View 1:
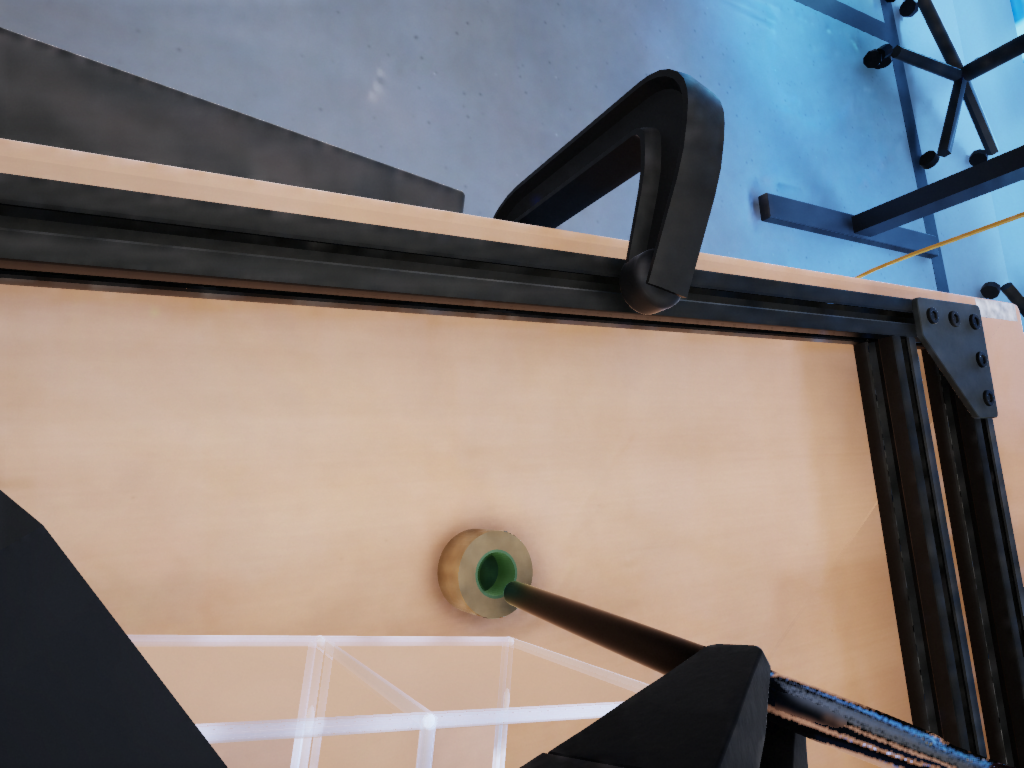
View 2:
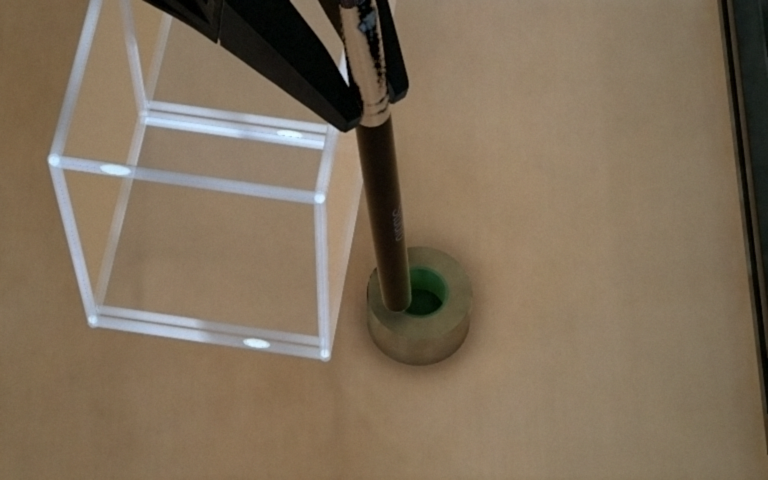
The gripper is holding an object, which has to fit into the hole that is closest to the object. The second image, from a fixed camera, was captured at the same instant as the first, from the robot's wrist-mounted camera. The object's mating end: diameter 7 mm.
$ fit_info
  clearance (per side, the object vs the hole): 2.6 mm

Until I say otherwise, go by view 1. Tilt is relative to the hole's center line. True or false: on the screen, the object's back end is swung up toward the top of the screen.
False
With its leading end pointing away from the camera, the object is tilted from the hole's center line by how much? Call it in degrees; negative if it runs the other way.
0
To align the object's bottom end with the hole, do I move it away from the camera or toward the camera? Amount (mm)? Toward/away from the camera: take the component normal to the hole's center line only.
toward, 5 mm
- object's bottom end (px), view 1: (511, 591)
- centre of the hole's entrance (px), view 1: (496, 573)
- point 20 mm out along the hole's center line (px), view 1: (532, 580)
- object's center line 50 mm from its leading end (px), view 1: (617, 635)
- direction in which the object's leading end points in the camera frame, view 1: [-0.47, 0.09, 0.88]
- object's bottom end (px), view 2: (397, 302)
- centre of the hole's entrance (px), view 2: (419, 292)
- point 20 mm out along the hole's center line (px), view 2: (421, 252)
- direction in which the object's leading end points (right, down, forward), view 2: [0.07, 0.49, 0.87]
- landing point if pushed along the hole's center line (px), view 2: (397, 305)
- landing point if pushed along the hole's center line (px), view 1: (508, 591)
